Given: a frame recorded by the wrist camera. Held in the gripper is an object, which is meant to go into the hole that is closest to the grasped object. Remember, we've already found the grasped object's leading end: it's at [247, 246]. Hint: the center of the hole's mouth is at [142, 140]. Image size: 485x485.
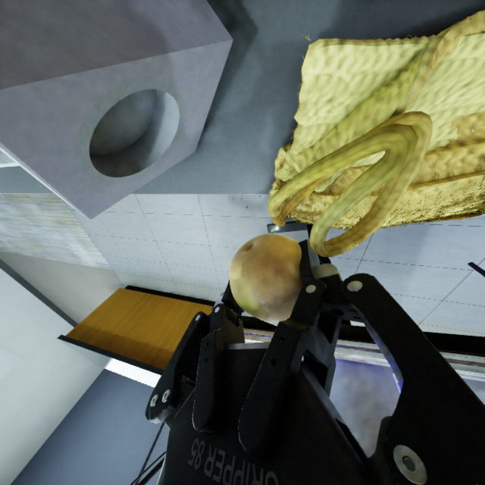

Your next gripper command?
Swing the object's tail end 6.1° right, pivoting on its leading end. Shift the object 8 mm farther from the camera. Then push it straight in.
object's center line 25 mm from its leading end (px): [265, 269]
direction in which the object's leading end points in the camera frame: [-0.60, -0.76, -0.26]
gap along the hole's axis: 99 mm
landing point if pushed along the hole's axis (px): [136, 134]
